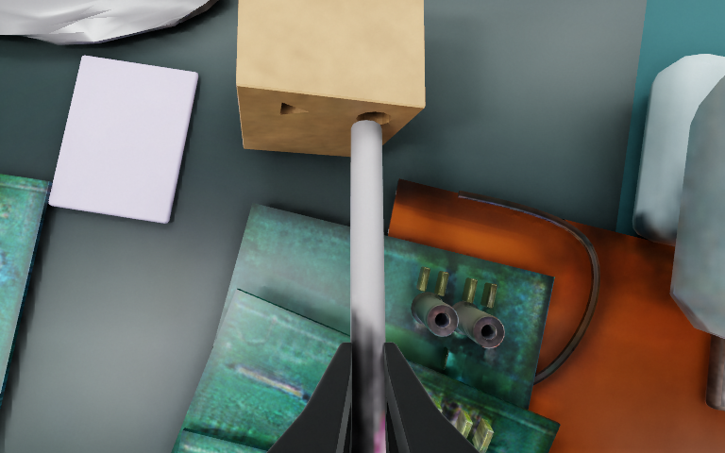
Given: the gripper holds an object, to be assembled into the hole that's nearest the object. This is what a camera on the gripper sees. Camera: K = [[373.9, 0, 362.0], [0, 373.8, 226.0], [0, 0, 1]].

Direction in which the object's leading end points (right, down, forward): [0.00, -0.97, 0.23]

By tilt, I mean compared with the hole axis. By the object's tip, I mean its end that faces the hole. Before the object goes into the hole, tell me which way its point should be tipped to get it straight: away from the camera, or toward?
Toward
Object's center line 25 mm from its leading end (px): [366, 200]
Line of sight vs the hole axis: 69.0°
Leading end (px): [366, 126]
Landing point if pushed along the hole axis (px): [366, 120]
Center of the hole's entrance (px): [374, 118]

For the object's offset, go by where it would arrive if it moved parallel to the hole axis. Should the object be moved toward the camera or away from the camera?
toward the camera

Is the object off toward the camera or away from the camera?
away from the camera
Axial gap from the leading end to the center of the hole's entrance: 1.9 mm
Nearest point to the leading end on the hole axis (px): [374, 124]
